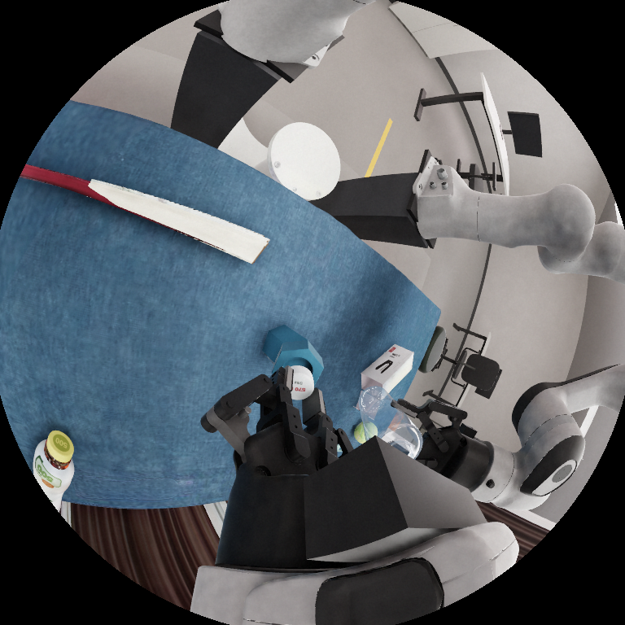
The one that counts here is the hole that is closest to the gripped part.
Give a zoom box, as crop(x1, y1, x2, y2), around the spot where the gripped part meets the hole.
crop(240, 320, 340, 420)
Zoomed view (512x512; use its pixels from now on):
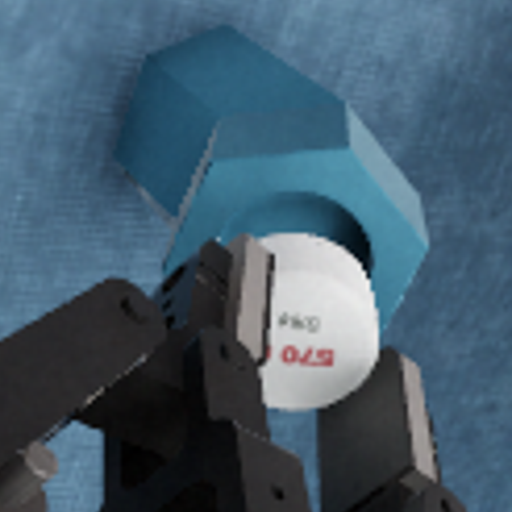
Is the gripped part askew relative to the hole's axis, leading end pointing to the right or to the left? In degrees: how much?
left, 1°
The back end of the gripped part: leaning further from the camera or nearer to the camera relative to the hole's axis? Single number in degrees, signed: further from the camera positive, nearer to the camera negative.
2
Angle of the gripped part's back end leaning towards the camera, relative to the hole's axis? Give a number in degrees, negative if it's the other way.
-2
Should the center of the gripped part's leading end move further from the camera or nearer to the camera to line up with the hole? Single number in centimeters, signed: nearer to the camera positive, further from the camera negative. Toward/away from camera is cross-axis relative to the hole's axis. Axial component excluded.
-0.19
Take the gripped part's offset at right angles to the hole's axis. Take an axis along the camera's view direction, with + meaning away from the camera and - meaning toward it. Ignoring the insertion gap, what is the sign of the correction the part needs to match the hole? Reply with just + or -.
+
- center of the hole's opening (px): [293, 262]
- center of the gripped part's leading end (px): [292, 301]
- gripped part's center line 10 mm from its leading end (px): [292, 328]
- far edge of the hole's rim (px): [291, 329]
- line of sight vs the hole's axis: 28°
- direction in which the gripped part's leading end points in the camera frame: [-0.06, -0.25, 0.97]
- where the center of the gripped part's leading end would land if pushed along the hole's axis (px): [294, 254]
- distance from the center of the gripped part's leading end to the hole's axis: 0.19 cm
